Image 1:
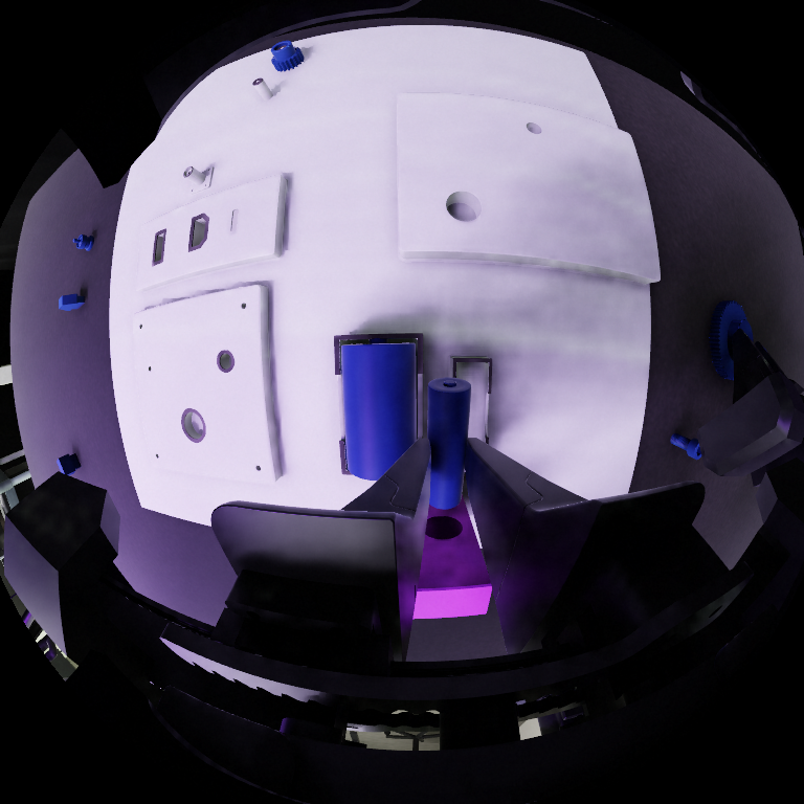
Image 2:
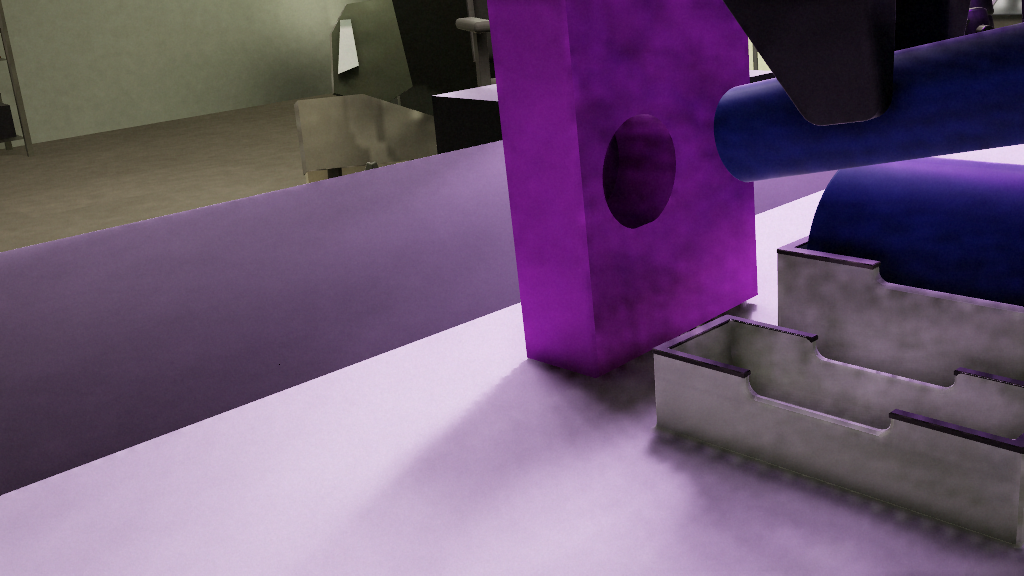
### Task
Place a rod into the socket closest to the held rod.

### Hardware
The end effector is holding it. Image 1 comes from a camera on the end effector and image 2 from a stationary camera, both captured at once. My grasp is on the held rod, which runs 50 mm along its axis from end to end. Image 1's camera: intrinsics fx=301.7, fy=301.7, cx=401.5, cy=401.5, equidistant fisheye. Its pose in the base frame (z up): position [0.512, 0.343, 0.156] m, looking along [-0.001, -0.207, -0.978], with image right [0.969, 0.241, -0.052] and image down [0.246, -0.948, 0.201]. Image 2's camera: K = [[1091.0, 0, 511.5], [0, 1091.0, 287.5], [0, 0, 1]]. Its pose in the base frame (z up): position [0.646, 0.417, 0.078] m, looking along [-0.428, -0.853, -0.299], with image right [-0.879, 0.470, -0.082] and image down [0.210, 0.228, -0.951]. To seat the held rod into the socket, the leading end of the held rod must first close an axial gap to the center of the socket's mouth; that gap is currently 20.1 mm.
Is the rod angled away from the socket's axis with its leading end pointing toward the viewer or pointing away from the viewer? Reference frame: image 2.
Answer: away
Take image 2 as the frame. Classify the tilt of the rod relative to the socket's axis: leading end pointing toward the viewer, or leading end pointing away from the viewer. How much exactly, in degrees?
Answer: 3 degrees away
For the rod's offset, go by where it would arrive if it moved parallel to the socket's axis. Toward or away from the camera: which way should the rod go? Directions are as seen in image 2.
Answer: Away from the camera
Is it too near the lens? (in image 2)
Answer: Yes
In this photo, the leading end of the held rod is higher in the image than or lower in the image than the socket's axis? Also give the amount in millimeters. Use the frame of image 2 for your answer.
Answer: 7.4 mm higher
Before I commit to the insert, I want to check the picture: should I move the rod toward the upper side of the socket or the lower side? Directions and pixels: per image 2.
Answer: Move it toward the lower side in the picture.
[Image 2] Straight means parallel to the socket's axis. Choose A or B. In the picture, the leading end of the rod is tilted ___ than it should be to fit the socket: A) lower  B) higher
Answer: A
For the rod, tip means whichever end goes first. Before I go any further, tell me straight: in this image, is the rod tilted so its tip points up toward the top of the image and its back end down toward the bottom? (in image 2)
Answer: No
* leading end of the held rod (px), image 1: (443, 498)
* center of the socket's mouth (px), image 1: (442, 527)
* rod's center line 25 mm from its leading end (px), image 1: (446, 447)
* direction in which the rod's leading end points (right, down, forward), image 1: [0.02, 0.91, 0.40]
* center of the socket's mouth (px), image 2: (640, 171)
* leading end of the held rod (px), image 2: (740, 135)
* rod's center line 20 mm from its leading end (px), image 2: (855, 114)
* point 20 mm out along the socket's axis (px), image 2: (739, 183)
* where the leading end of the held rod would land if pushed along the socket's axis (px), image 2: (640, 127)
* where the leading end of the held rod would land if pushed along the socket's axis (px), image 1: (441, 536)
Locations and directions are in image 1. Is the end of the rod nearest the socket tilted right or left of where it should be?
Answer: left
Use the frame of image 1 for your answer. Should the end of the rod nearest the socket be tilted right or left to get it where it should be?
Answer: right
